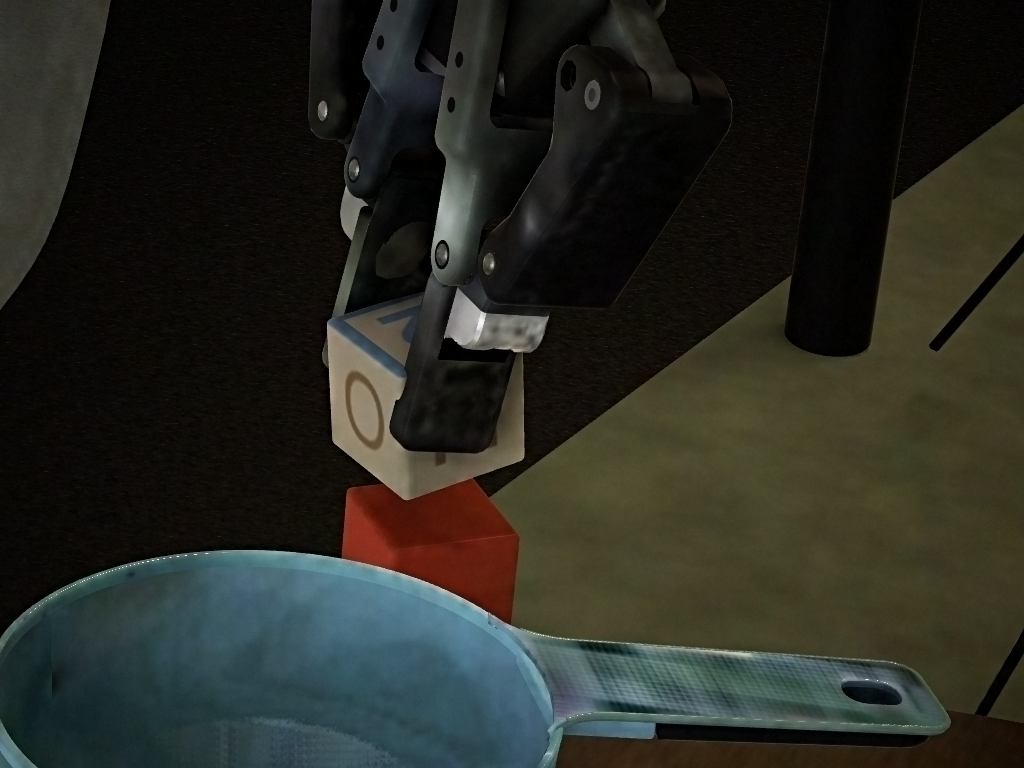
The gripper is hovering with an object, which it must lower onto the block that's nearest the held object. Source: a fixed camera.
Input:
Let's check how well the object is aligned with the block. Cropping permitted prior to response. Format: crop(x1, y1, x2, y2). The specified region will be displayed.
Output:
crop(270, 300, 640, 670)
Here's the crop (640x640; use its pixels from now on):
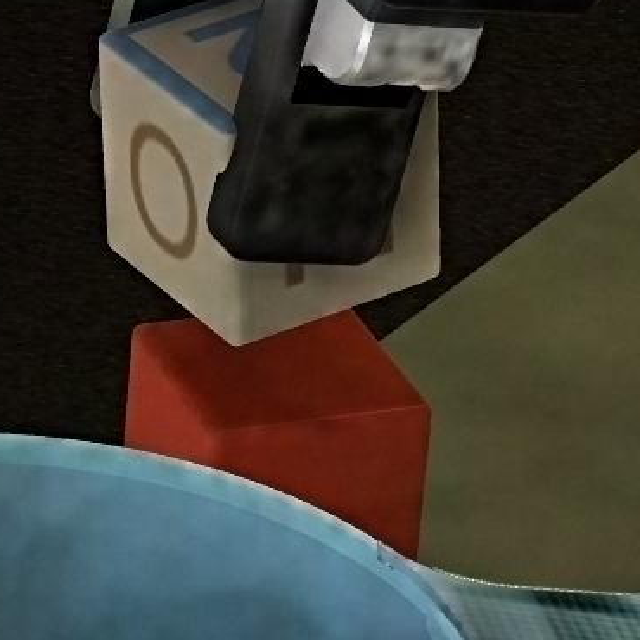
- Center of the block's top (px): (282, 364)
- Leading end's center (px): (273, 263)
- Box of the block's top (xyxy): [129, 296, 437, 434]
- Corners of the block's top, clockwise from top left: (129, 321), (348, 296), (437, 407), (213, 434)
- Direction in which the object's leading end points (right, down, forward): [0.01, 0.87, 0.49]
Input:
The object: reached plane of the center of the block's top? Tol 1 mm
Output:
No
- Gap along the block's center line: 14.9 mm
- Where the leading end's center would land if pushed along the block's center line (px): (263, 369)
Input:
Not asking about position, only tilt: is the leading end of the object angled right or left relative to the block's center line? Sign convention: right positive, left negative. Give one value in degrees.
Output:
+6
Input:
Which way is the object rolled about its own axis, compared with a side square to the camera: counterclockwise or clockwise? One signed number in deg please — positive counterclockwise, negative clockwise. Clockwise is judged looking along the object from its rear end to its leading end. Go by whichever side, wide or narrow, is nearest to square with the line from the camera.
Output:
+31
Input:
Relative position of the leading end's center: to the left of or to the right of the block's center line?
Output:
Left
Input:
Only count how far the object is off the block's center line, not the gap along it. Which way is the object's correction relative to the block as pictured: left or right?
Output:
Right
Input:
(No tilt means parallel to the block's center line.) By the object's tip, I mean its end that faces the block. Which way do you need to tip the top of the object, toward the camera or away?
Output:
away
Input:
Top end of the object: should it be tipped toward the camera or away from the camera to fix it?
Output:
away
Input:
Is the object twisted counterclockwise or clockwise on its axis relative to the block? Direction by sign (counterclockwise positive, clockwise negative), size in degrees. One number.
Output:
+11
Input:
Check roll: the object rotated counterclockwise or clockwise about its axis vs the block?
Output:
Counterclockwise
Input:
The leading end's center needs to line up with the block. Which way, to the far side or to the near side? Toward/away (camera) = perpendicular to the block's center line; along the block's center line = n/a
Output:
Far side
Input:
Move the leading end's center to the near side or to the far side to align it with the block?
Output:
Far side
